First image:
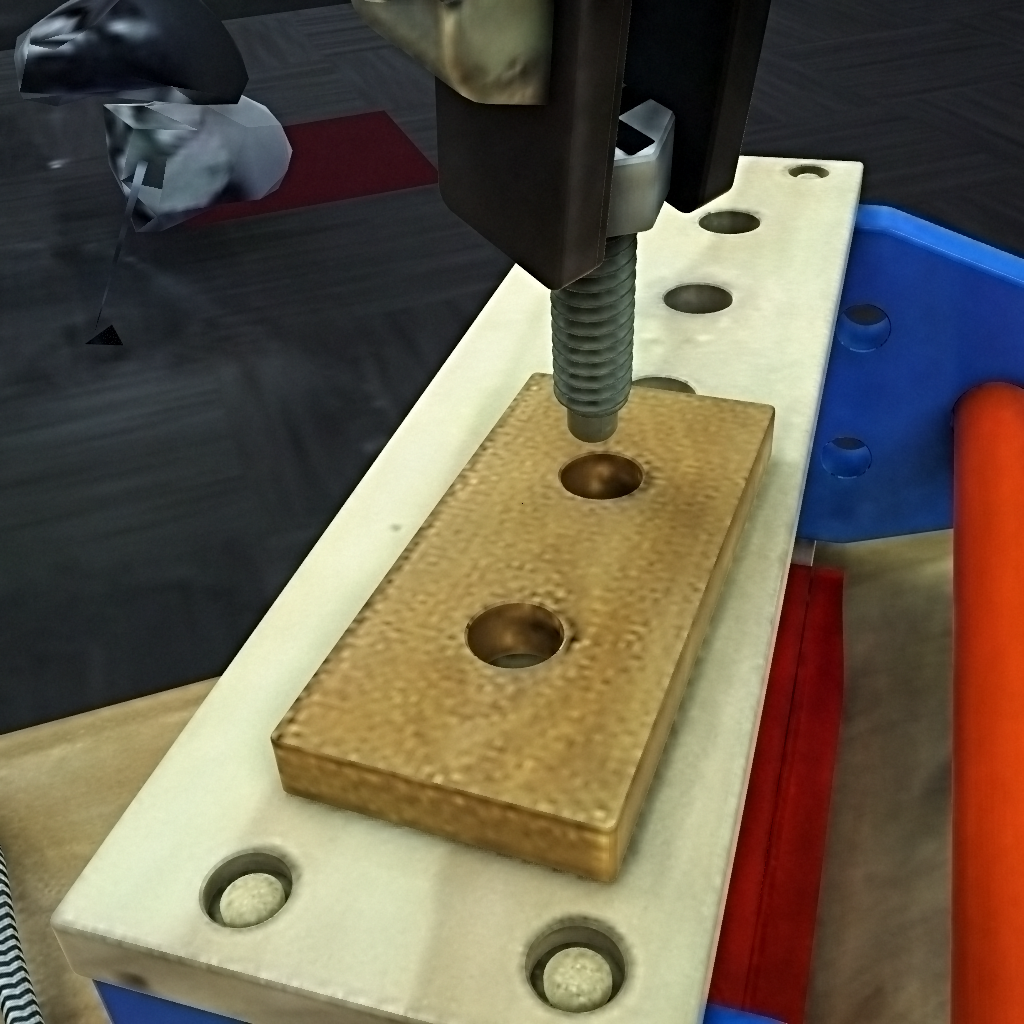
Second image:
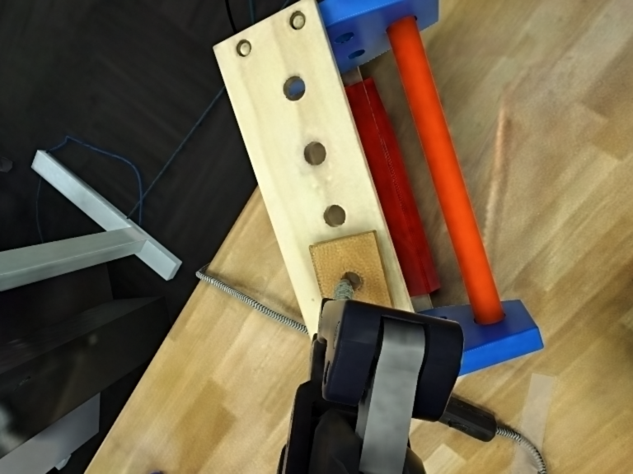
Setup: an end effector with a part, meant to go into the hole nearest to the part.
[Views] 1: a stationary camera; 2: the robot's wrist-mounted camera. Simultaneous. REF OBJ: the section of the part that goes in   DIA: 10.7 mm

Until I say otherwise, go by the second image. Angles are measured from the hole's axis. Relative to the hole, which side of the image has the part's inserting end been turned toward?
Left

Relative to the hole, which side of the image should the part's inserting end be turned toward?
Right

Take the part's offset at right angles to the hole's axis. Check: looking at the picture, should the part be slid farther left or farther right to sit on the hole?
Farther right

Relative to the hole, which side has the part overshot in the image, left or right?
Left

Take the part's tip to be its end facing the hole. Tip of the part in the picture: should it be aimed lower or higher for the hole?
lower

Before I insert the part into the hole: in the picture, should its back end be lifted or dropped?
Lifted

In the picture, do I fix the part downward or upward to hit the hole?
Fix it downward in the picture.

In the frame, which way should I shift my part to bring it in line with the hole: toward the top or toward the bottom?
bottom

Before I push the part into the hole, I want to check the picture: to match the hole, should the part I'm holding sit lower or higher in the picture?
lower
